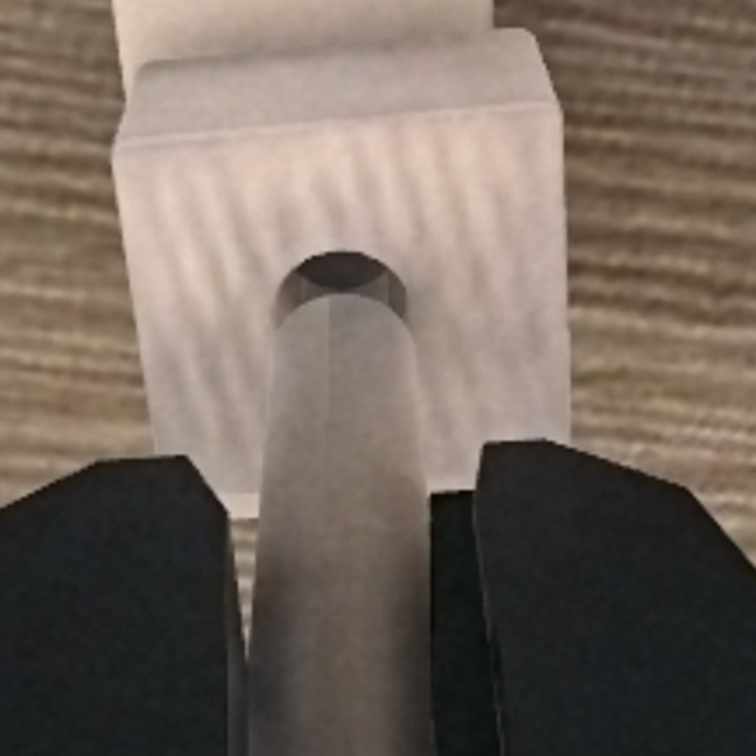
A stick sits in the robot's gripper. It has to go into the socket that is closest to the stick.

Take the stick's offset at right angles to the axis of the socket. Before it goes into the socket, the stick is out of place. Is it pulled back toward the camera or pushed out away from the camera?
Pulled back

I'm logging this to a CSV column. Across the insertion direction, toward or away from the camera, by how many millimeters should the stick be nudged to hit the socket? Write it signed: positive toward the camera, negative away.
-2.4
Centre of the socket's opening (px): (342, 316)
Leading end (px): (343, 354)
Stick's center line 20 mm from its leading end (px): (344, 554)
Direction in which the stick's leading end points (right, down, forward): [-0.02, -0.37, 0.93]
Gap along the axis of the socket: 9.2 mm
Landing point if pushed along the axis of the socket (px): (342, 285)
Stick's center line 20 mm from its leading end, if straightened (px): (343, 553)
